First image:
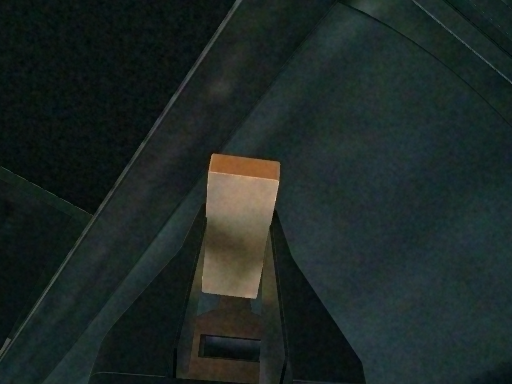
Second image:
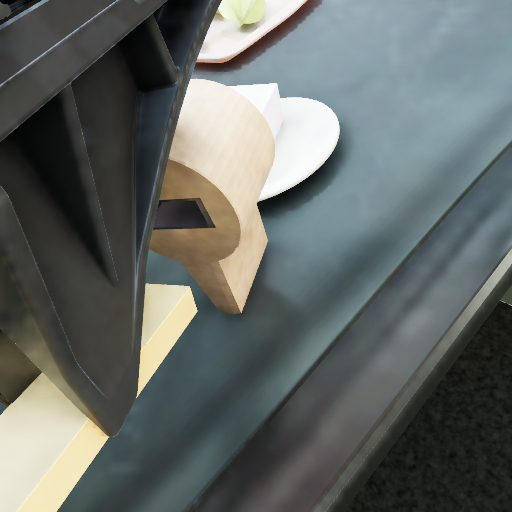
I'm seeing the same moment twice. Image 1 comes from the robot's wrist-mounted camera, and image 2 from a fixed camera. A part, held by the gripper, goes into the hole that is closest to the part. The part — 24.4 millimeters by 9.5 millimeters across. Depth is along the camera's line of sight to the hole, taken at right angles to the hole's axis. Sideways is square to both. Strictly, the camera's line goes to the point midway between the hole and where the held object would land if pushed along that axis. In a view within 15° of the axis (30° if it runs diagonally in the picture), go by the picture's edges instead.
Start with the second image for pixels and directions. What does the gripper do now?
Tilt the part's rear end 10° to the right and 13° away from the viewer, pivoting on its leading end. Roll it 2° anticlockwise, as seen from its rear end. Move the part 11 mm to the left and 4 mm toward the viewer. Then slide it straight in.

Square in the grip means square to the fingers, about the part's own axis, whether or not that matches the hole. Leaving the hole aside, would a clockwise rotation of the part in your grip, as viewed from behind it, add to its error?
Yes
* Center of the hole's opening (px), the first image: [233, 348]
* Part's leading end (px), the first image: [230, 286]
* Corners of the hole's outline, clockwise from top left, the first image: [205, 336], [262, 341], [262, 361], [203, 355]
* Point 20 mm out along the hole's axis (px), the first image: [238, 316]
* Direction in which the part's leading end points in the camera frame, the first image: [-0.10, 0.68, 0.72]
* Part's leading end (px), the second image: [162, 295]
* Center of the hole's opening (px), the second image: [169, 214]
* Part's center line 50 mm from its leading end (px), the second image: [61, 418]
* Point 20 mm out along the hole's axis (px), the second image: [145, 257]
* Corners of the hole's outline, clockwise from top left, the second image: [130, 204], [195, 200], [209, 225], [146, 227]
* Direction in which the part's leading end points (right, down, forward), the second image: [0.34, -0.53, 0.77]
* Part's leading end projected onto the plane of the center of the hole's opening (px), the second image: [193, 234]
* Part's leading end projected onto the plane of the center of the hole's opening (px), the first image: [224, 331]

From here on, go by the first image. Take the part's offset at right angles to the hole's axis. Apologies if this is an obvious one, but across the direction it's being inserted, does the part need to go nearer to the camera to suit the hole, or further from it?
nearer

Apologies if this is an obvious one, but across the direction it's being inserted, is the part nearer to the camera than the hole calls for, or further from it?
further
